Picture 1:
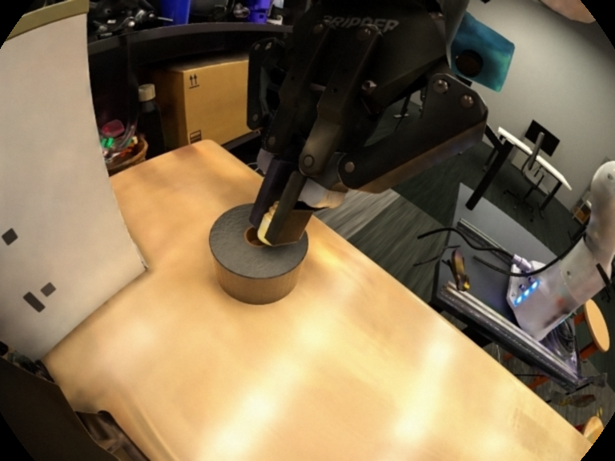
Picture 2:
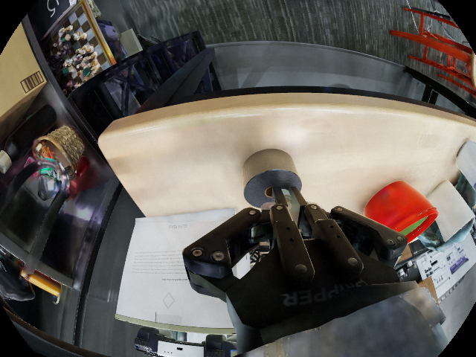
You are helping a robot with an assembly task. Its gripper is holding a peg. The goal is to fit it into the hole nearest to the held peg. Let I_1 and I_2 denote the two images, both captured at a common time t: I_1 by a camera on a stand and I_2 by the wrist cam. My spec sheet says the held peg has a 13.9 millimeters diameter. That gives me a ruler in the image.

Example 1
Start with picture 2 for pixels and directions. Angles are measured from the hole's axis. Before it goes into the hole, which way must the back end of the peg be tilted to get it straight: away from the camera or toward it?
The back end must be tilted 23° away from the camera.
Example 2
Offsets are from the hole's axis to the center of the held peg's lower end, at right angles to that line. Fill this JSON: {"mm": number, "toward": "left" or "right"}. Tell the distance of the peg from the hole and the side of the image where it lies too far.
{"mm": 8, "toward": "right"}
